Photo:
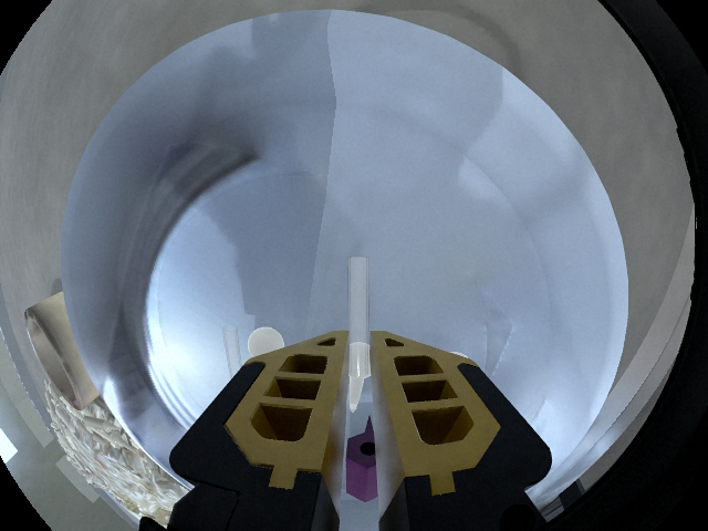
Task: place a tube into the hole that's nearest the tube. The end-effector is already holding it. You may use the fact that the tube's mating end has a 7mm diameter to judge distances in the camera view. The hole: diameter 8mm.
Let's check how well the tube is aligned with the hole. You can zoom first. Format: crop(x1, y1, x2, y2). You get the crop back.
crop(230, 300, 460, 530)
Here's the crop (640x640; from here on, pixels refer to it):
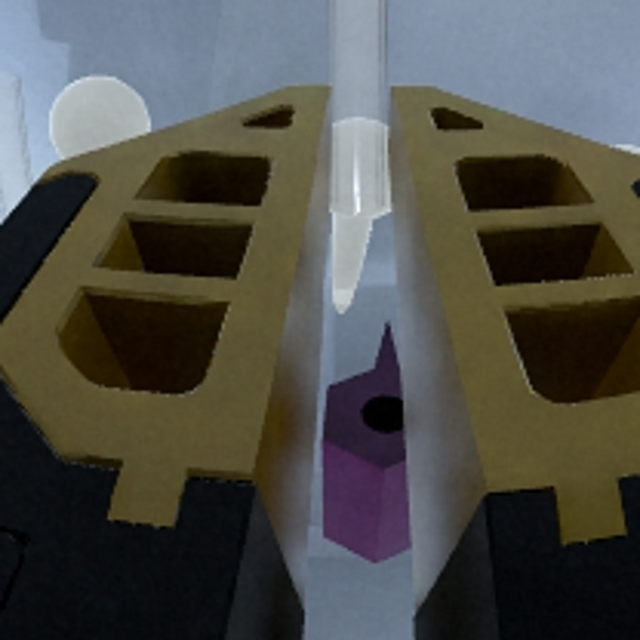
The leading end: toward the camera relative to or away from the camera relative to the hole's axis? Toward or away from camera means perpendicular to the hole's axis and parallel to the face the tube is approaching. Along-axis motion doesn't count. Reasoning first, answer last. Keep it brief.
Leading end at [356, 203], hole at [386, 413]
Gap along the axis ≈ 43.8 mm
Pushed straight in, it lands at [351, 405]
Its miss has a component of 6.9 px away from the camera
Scale that way ≈ 4.71 px/mm
Offset = 6.9 / 4.71 = 1.5 mm
Final answer: Away
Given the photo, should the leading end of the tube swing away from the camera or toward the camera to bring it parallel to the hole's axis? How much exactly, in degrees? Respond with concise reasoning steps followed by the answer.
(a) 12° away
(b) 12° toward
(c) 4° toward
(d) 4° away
Leading end at [356, 203]
20 mm back along its center line: [357, 55]
If it were straight, that would be at [359, 68]
The difference has a component of 16.1 px away from the camera
At about 3.96 px/mm, that's 16.1 / 3.96 = 4.1 mm
Its tail end leans asin(4.1 / 20) = 12° that way, so its leading end points toward the camera
Final answer: a
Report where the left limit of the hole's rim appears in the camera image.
[360, 412]
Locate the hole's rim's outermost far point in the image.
[386, 395]
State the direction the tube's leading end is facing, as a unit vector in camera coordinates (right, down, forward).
[0.00, 1.00, 0.08]
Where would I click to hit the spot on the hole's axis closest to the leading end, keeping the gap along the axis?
[400, 212]
